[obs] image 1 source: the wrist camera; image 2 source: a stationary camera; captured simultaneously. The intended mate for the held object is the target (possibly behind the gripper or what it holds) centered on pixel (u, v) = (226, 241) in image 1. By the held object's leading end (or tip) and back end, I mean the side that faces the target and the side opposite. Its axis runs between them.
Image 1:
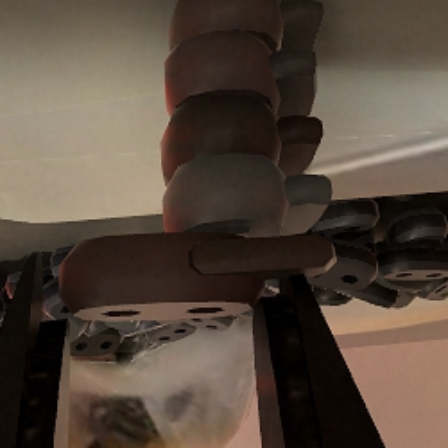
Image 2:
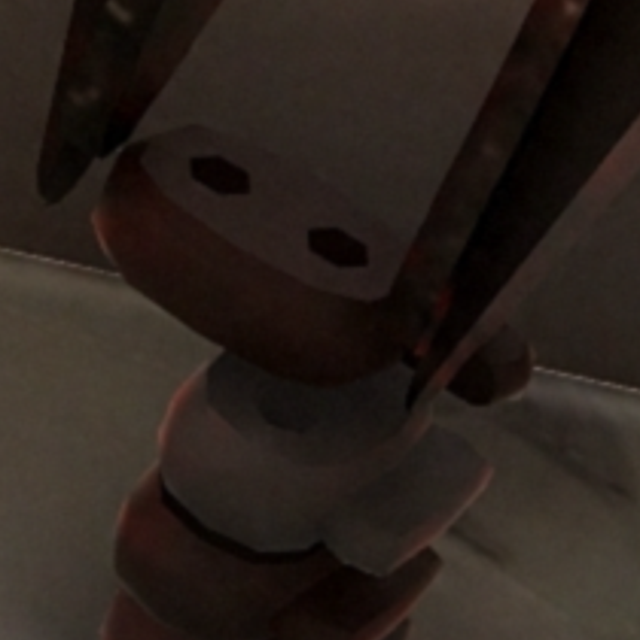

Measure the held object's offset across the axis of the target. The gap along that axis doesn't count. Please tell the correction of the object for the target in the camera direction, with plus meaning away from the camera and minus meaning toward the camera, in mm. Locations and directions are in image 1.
+3 mm
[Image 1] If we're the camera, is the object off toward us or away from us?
toward us
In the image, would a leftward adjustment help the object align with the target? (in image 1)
No
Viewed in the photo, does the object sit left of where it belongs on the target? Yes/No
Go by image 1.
Yes
